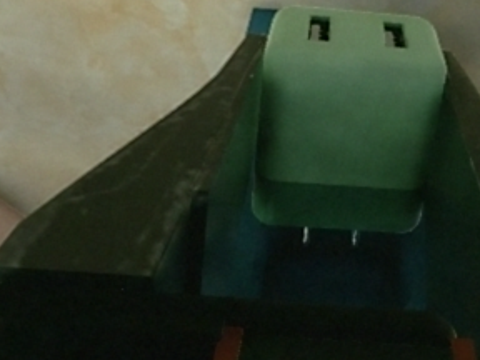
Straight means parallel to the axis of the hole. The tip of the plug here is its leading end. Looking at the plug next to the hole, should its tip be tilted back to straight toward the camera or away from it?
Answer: Its tip should be tilted back away from the camera.
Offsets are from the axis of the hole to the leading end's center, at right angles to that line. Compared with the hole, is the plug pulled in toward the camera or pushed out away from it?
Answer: Pulled in
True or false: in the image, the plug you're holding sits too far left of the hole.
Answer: True
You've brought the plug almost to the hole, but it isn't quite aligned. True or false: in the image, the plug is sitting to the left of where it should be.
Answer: True
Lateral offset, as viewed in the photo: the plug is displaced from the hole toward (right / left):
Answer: Left
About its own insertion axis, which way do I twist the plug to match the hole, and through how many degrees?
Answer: Clockwise, through 2 degrees.
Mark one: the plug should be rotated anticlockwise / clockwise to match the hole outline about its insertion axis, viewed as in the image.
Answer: clockwise
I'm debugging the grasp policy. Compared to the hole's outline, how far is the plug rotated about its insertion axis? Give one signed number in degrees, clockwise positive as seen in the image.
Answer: -2°
